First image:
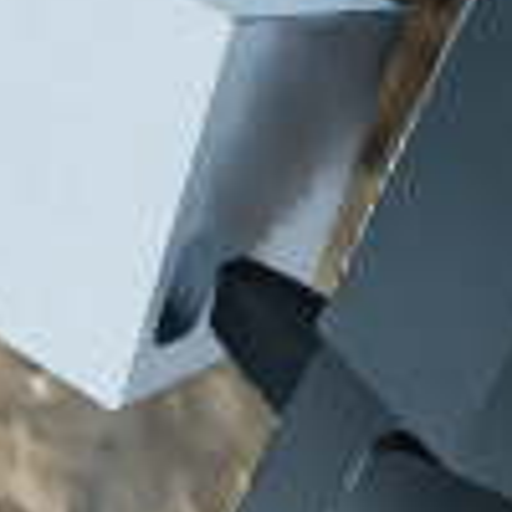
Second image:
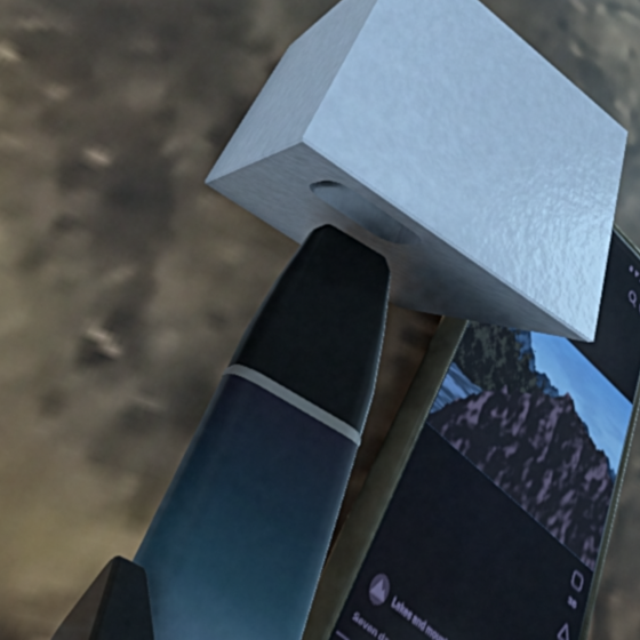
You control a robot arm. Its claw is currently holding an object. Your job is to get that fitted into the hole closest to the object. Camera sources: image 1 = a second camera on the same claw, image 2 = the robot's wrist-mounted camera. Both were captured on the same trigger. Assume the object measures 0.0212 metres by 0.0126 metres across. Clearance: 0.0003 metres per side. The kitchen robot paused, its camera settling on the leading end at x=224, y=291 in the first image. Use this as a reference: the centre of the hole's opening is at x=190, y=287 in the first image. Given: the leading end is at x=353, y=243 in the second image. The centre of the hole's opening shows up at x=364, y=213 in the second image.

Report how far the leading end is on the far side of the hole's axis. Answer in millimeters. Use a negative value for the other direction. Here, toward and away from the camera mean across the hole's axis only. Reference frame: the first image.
+1
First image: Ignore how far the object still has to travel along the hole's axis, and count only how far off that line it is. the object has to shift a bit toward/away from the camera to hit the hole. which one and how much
toward, 1 mm
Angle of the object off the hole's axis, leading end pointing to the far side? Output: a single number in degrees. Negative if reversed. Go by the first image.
+8
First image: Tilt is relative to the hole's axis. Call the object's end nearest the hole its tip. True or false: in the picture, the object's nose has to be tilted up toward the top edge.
False
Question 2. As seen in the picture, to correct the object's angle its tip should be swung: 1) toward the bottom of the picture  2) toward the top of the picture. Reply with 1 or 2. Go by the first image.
1
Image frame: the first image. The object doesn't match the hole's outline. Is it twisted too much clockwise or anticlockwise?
anticlockwise
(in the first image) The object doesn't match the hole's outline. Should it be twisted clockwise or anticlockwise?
clockwise
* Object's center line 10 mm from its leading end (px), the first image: x=264, y=324
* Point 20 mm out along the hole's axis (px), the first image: x=287, y=343
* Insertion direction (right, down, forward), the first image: [-0.84, -0.43, 0.34]
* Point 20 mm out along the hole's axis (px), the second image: x=316, y=322
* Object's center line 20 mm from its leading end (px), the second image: x=309, y=355
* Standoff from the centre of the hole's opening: 5 mm
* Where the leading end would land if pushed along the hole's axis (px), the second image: x=364, y=218
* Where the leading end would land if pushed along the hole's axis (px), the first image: x=199, y=276
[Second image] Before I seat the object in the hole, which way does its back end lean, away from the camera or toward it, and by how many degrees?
Toward the camera, by 11 degrees.
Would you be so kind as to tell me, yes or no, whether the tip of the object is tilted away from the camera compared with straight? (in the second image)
Yes
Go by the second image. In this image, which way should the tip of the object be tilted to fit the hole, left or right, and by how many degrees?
Right, 2 degrees
